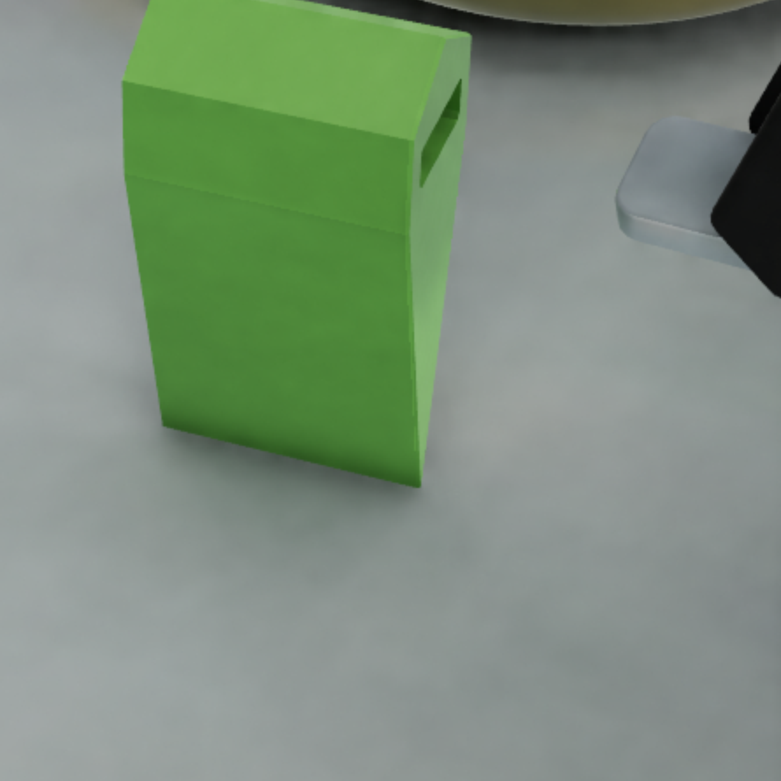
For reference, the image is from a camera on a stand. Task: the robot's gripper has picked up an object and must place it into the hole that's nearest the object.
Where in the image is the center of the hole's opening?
[440, 133]
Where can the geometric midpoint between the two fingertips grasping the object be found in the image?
[763, 208]
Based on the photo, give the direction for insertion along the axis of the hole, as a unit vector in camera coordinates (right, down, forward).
[-0.93, -0.21, 0.30]
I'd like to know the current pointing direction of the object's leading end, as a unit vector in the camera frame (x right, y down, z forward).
[-0.87, -0.25, 0.42]
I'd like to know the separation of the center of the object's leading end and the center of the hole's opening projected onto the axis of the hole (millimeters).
25.9 mm
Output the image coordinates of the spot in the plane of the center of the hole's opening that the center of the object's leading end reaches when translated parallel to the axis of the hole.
[440, 132]
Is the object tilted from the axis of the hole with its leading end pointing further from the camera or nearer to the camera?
further
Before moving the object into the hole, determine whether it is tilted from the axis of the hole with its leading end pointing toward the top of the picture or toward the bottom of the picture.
up
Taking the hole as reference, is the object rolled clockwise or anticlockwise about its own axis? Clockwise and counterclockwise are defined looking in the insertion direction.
anticlockwise
